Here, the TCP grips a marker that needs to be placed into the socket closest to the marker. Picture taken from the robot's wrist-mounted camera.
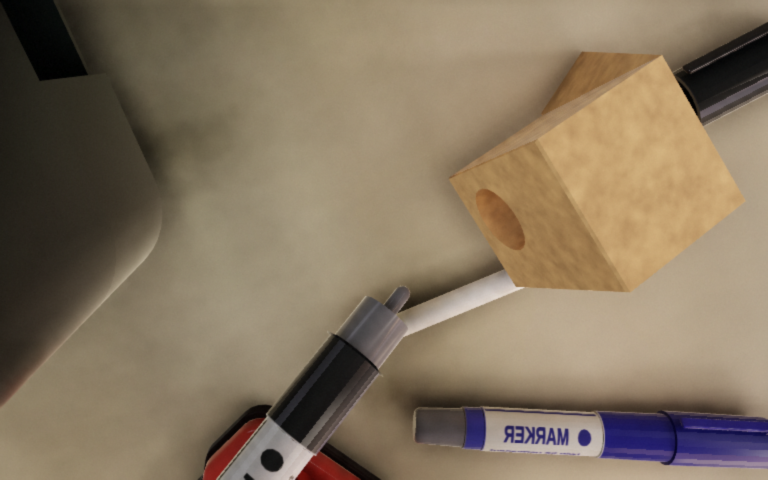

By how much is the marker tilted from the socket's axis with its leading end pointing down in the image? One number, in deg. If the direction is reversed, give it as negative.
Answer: -16

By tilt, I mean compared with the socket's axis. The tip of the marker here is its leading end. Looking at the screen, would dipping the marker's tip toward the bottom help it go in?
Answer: Yes

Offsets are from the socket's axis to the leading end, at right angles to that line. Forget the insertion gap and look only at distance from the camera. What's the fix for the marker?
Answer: Move it toward the camera.

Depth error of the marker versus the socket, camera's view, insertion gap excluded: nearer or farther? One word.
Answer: farther

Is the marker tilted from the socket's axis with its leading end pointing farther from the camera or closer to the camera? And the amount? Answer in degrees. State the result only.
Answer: 1 degree farther

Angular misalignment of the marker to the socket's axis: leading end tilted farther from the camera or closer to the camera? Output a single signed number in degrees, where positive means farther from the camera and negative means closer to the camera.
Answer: 1

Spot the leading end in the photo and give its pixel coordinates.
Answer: (407, 287)

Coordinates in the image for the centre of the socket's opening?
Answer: (499, 219)

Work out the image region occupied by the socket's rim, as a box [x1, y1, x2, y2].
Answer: [475, 188, 524, 250]

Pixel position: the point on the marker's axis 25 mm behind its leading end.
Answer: (352, 356)

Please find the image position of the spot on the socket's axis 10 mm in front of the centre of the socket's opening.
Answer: (472, 238)

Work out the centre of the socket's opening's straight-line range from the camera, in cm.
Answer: 17.9 cm

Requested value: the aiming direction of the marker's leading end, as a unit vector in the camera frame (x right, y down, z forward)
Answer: [0.61, -0.75, 0.26]

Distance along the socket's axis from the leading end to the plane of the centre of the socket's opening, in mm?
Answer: 32.3 mm

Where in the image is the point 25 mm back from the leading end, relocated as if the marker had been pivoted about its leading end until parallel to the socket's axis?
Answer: (335, 338)

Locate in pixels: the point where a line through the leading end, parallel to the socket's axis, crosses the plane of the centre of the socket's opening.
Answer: (493, 226)
